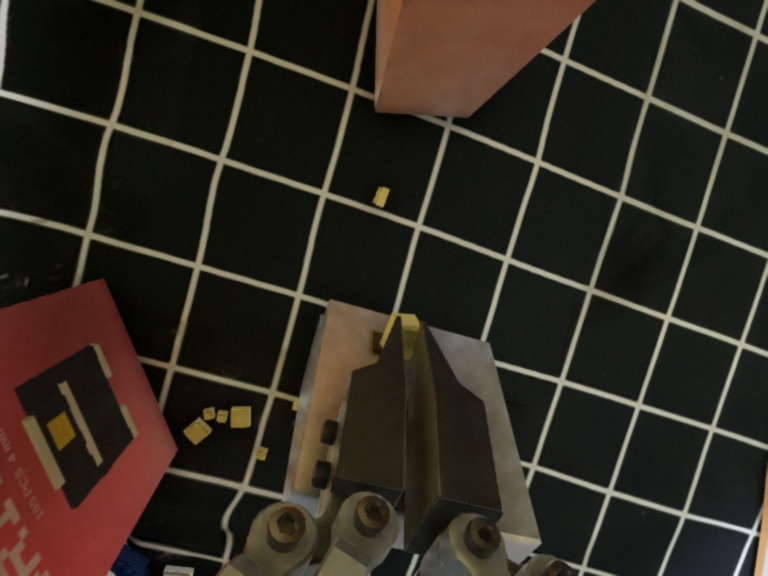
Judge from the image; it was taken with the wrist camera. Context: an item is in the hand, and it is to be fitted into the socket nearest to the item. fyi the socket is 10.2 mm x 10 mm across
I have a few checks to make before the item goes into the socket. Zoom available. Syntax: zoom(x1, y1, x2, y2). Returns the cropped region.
zoom(340, 290, 440, 390)
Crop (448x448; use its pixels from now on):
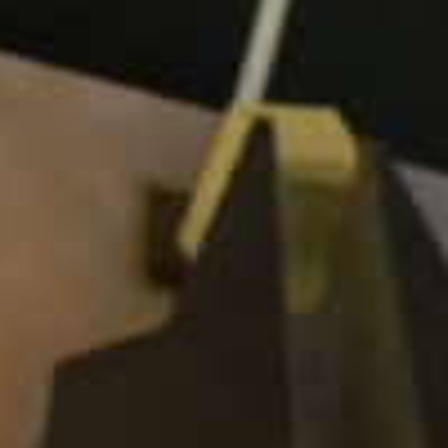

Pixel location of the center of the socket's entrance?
(213, 249)

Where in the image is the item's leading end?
(247, 276)

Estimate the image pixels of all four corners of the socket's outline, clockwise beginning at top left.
(147, 183), (280, 219), (282, 318), (141, 281)

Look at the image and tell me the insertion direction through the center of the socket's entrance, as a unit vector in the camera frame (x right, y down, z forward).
[-0.32, 0.78, 0.54]

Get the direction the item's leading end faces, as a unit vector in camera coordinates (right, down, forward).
[-0.32, 0.83, 0.47]

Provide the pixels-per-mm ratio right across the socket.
14.4

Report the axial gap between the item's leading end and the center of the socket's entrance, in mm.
1.5

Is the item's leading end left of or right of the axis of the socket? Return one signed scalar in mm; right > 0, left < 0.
2.9

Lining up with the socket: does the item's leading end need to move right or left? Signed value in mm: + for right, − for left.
-2.9

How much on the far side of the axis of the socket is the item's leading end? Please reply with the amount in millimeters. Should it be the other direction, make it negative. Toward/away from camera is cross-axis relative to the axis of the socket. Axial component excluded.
-2.9

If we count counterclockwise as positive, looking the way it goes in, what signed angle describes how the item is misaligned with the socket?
20.7°

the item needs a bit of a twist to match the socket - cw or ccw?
cw

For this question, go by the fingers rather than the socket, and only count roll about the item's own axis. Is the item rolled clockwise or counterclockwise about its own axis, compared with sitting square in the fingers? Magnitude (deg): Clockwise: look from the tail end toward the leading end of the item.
22.9 deg counterclockwise

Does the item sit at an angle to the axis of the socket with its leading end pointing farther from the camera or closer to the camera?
closer

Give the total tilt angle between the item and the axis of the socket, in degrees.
5.1
